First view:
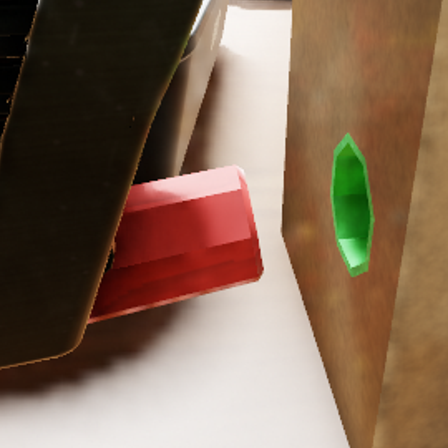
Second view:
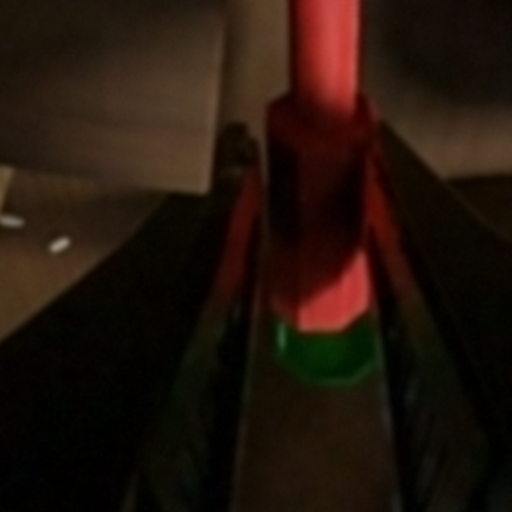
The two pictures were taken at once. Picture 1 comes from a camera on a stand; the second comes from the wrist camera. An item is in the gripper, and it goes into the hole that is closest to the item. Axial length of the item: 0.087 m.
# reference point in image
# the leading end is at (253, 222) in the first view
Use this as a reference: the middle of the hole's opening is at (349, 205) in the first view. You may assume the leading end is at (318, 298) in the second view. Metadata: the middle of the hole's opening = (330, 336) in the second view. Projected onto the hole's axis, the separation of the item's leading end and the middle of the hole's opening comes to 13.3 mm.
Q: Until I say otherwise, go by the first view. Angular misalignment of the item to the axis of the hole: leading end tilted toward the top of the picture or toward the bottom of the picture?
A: Up
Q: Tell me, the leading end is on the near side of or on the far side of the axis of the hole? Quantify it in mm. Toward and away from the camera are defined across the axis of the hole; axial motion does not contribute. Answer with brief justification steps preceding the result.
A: The first view: leading end at (253, 222), hole at (349, 205)
The second view: leading end at (318, 298), hole at (330, 336)
Let g be the gap along the axis, d the offset away from the first view's camera, and s the offset downward in the first view
s ≈ 1.1 mm
In the first view it looks 12.3 mm out along the axis: 0.96 g + 0.29 d = 12.3
In the second view it looks -2.1 mm across the axis (right is positive): 0.78 d - 0.62 s = -2.1
Solving: g = 13.4 mm, d = -1.8 mm
Answer: Near side, 1.8 mm
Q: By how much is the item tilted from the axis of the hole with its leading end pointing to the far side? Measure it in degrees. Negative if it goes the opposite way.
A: -6
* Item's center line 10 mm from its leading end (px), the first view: (172, 240)
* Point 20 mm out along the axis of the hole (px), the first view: (197, 218)
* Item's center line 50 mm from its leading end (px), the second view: (322, 12)
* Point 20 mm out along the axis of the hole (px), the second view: (333, 274)
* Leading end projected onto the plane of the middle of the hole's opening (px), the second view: (317, 337)
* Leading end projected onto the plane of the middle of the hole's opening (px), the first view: (354, 213)
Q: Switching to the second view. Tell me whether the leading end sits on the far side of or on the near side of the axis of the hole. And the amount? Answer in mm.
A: Near side, 0.2 mm
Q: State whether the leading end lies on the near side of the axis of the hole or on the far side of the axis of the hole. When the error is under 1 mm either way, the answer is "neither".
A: neither
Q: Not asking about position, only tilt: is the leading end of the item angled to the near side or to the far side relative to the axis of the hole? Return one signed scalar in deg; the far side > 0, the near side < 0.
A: -10
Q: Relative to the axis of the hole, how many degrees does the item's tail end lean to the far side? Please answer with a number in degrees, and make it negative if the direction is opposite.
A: 10
